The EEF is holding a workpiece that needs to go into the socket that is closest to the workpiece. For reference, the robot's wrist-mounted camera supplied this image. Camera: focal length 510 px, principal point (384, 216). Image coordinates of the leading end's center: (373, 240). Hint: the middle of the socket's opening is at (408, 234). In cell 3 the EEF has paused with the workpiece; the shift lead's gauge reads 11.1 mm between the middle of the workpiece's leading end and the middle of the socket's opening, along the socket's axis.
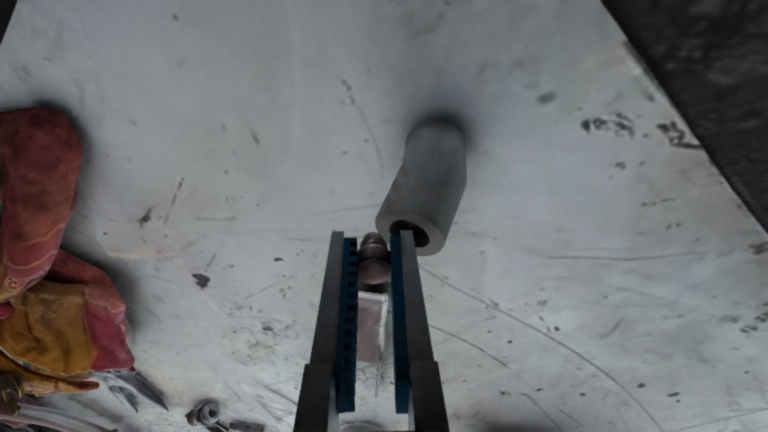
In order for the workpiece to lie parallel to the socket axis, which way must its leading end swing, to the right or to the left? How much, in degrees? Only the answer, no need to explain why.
right, 17 degrees

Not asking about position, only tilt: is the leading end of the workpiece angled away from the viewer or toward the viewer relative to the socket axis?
away

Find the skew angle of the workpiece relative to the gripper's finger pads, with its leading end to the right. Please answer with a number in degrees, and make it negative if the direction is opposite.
0

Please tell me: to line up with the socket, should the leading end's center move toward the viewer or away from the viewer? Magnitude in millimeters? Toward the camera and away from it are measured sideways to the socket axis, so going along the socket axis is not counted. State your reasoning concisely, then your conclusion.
Leading end at (373, 240), socket at (408, 234)
Gap along the axis ≈ 11.1 mm
Pushed straight in, it lands at (385, 214)
Its miss has a component of 8.9 px toward the viewer
Scale that way ≈ 1.68 px/mm
Offset = 8.9 / 1.68 = 5.3 mm
=> away, 5.3 mm
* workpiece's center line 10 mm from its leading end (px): (373, 262)
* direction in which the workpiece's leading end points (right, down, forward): [-0.01, -0.62, 0.78]
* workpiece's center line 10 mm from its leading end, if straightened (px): (361, 265)
